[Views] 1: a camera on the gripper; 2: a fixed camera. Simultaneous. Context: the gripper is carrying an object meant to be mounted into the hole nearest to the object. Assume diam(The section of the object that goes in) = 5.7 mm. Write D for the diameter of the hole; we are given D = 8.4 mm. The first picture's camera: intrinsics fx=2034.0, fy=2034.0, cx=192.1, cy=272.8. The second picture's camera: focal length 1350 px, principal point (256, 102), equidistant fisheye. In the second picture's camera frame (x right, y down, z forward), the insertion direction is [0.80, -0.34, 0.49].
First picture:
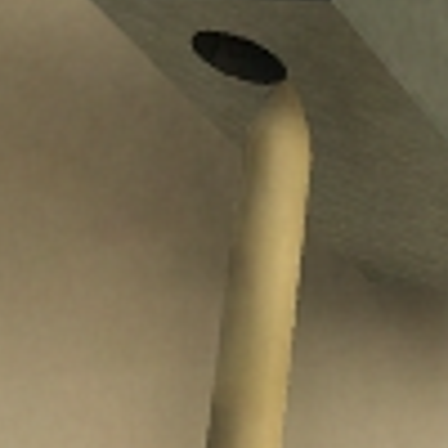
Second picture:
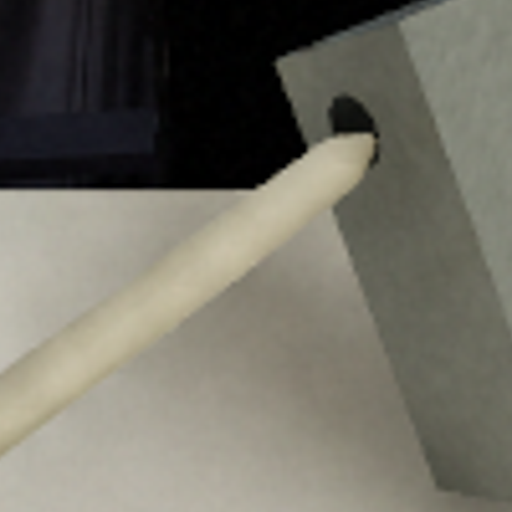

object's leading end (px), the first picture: (283, 87)
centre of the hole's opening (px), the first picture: (238, 58)
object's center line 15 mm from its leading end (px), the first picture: (264, 261)
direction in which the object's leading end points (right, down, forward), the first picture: [0.12, -0.94, 0.32]
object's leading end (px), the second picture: (368, 142)
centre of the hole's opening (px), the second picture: (354, 131)
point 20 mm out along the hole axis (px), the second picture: (200, 202)
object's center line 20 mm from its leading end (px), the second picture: (243, 235)
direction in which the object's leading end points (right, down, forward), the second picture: [0.64, -0.42, 0.65]
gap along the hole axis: 0.002 m
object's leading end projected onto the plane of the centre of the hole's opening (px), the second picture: (382, 135)
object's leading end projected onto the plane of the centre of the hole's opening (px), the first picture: (291, 67)
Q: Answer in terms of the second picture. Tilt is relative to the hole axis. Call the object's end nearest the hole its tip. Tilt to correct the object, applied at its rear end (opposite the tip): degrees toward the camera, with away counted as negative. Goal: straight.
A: -11°
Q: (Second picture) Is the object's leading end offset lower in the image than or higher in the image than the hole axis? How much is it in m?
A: 0.002 m lower
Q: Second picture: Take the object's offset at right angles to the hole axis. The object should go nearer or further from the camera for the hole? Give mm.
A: Further, 5 mm.
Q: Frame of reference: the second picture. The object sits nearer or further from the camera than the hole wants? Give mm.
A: Nearer, 5 mm.
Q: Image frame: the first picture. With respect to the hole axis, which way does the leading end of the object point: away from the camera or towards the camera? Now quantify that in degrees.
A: 2° away
